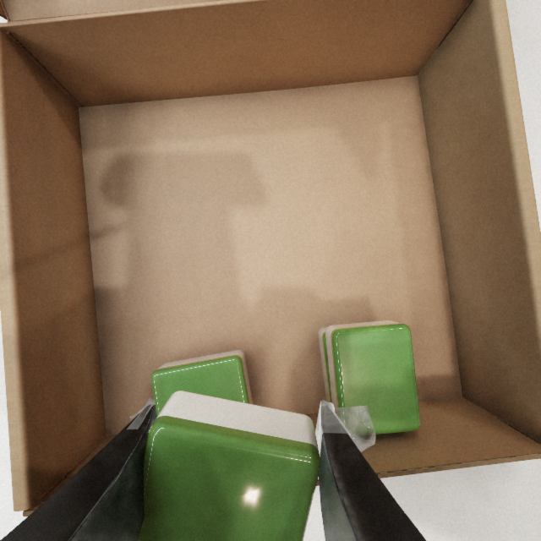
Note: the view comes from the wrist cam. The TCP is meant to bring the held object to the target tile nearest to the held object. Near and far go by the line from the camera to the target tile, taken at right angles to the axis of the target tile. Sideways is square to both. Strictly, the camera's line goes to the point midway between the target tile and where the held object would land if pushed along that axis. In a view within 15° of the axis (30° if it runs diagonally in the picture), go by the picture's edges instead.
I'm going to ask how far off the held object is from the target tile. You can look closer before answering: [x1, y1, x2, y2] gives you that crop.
[70, 221, 390, 541]
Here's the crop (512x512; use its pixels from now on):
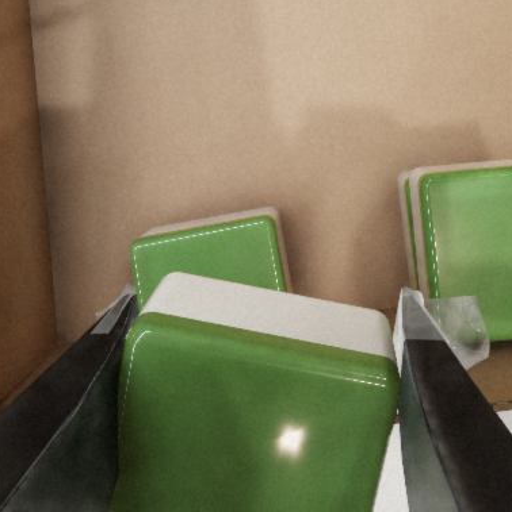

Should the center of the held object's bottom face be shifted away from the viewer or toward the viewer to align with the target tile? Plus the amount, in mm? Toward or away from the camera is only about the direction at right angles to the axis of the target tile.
away, 10 mm

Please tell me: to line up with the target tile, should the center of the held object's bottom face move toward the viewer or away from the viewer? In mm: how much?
away, 10 mm

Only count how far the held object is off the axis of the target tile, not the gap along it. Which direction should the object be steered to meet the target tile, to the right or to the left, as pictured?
It should be steered to the left.

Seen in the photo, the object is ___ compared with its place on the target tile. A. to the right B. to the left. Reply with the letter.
A

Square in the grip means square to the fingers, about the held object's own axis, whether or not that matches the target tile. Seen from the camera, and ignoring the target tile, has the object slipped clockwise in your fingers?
Yes

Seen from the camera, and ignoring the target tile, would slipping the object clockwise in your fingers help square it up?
No

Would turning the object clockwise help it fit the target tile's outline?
No.

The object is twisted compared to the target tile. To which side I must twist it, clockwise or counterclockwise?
Counterclockwise

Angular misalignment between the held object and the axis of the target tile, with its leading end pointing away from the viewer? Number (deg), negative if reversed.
-8.9

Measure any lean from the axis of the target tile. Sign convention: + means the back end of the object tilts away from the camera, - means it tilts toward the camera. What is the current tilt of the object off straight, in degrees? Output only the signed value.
+8.9

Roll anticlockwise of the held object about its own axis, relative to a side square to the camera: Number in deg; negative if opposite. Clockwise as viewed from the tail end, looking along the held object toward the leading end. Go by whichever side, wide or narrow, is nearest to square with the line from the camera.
-0.4

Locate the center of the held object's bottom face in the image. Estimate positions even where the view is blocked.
(263, 365)

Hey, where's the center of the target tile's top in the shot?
(208, 285)

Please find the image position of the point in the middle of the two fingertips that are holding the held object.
(269, 327)

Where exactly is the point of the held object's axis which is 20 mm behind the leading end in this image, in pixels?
(248, 442)

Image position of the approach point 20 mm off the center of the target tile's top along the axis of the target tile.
(193, 309)

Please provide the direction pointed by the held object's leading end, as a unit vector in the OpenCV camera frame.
[0.01, -0.11, 0.99]

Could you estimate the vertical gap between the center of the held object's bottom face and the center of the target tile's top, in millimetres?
56 mm

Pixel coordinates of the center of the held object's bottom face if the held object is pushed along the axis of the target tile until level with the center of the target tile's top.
(281, 279)
